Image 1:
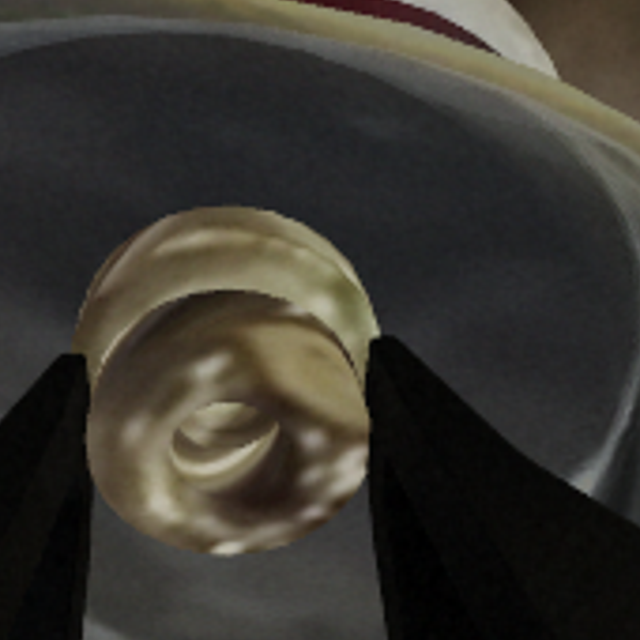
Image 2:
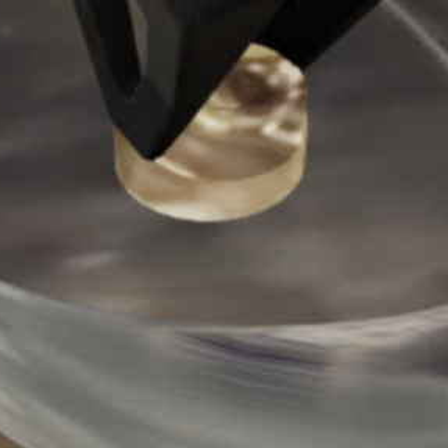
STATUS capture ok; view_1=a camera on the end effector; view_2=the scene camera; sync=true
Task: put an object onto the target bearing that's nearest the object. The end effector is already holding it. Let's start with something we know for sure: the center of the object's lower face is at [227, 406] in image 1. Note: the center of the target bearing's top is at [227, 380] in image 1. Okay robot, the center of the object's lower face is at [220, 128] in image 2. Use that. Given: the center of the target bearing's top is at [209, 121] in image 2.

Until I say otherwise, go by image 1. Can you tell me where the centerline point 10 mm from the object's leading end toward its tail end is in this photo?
[228, 451]
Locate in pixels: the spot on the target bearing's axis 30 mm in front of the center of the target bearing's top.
[231, 531]
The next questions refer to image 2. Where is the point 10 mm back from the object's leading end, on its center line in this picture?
[221, 88]
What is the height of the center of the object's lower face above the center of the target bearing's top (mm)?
0.5 mm
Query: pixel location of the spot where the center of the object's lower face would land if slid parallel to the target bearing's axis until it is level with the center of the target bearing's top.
[220, 129]
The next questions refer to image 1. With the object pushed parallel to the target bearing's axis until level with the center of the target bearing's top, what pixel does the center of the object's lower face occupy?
[227, 404]
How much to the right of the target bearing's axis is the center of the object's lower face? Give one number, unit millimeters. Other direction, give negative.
-0.1
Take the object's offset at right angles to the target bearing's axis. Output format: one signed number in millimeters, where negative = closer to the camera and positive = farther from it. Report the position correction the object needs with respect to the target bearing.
-3.7
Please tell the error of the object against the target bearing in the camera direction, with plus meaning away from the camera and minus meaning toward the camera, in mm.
+3.7 mm
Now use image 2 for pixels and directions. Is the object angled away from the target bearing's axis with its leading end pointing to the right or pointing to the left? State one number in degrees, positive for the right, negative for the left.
-1
